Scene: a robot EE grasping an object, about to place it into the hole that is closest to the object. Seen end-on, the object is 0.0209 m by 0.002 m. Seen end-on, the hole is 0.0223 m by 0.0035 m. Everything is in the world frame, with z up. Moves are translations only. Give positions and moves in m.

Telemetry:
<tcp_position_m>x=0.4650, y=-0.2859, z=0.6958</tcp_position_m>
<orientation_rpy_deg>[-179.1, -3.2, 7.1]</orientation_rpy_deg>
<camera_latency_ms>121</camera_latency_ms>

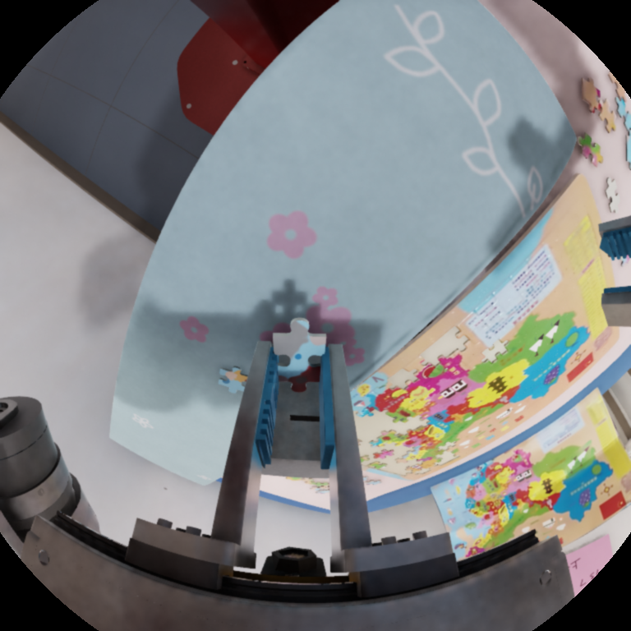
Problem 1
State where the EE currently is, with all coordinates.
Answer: x=0.4650, y=-0.2859, z=0.6958
